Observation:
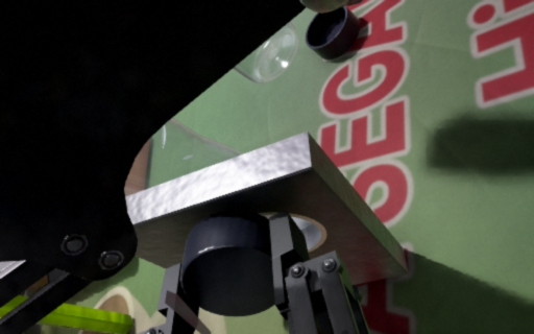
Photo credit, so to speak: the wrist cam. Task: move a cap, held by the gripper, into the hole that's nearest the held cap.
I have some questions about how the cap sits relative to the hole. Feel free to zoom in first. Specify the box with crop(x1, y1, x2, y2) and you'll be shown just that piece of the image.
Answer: crop(80, 34, 380, 334)
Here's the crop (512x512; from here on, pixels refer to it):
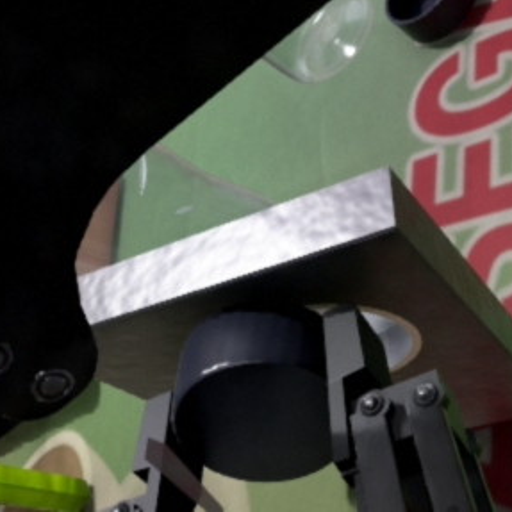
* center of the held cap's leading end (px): [267, 366]
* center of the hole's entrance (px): [321, 350]
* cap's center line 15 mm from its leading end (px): [265, 416]
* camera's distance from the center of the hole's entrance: 19.1 cm
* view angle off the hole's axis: 66°
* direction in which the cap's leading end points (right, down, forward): [-0.02, -0.57, 0.82]
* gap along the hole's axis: 8 mm
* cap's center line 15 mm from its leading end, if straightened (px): [267, 429]
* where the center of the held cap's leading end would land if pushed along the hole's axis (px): [267, 333]

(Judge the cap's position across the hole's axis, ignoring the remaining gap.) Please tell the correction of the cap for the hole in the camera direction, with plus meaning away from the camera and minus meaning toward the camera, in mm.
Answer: +10 mm

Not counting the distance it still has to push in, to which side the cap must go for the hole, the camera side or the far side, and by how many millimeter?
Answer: To the far side, 10 mm.

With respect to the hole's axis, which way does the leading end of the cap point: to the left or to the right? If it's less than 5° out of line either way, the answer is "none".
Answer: none

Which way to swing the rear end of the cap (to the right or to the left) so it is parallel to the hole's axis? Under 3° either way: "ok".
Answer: ok

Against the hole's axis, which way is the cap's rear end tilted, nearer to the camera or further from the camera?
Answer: nearer

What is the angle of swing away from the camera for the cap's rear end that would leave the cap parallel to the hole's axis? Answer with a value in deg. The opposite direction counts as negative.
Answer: 22
